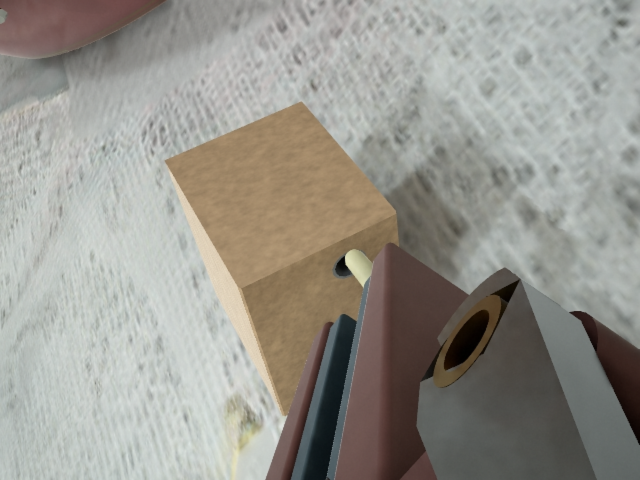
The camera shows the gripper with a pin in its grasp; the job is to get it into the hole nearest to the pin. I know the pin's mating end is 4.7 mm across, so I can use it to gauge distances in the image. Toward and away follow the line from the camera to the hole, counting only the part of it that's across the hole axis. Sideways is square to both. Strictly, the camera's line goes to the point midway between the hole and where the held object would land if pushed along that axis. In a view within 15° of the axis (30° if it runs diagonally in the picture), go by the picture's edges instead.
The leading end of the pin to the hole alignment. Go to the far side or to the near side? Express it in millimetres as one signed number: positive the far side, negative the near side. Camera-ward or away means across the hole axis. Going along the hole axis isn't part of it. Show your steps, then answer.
Leading end at [350, 254], hole at [349, 264]
Gap along the axis ≈ 3.8 mm
Pushed straight in, it lands at [340, 240]
Its miss has a component of 24.6 px to the near side
Scale that way ≈ 3.42 px/mm
Offset = 24.6 / 3.42 = 7.2 mm
=> 7.2
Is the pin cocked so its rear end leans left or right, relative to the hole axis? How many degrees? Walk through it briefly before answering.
Leading end at [350, 254]
10 mm back along its center line: [384, 294]
If it were straight, that would be at [380, 293]
The difference has a component of 3.3 px right
At about 6.14 px/mm, that's 3.3 / 6.14 = 0.5 mm
Its rear end leans asin(0.5 / 10) = 3° that way, so its leading end points left
=> right, 3 degrees
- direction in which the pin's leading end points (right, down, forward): [-0.53, -0.64, 0.55]
